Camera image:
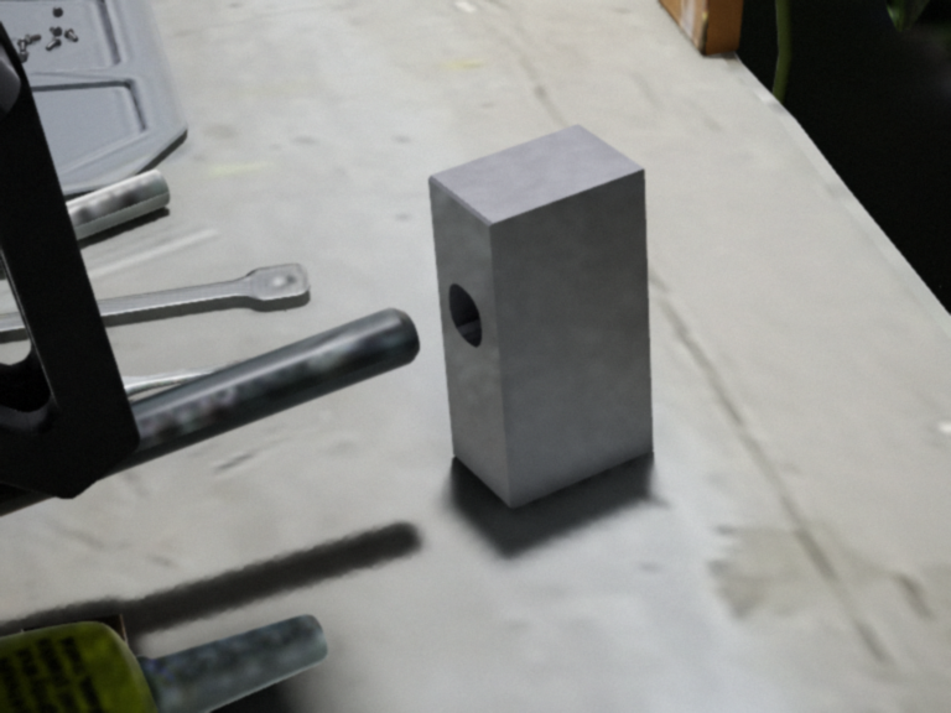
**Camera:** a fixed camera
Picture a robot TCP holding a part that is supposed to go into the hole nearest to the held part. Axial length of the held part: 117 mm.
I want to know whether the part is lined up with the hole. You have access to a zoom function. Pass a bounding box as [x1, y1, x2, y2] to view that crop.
[210, 190, 570, 550]
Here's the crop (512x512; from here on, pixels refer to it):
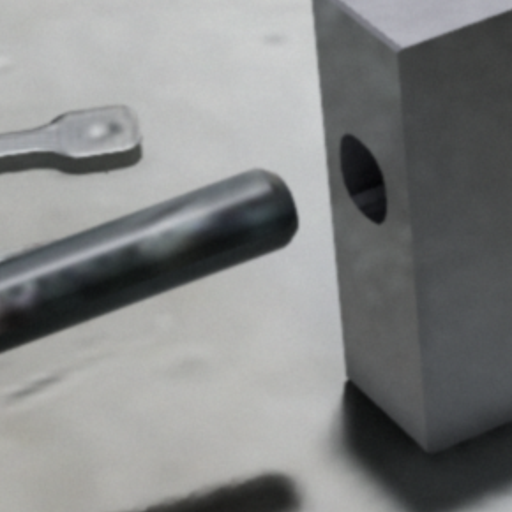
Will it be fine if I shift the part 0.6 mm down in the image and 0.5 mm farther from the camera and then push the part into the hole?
Not yet. Swing the part's tail end 9.7° closer to the camera, pivoting on its leading end. Then make that move, and guide it straight in.
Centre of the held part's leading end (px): [288, 201]
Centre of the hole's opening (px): [363, 179]
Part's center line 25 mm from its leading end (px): [76, 279]
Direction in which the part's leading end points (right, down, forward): [0.91, -0.34, 0.24]
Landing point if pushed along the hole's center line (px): [362, 173]
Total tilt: 9.7°
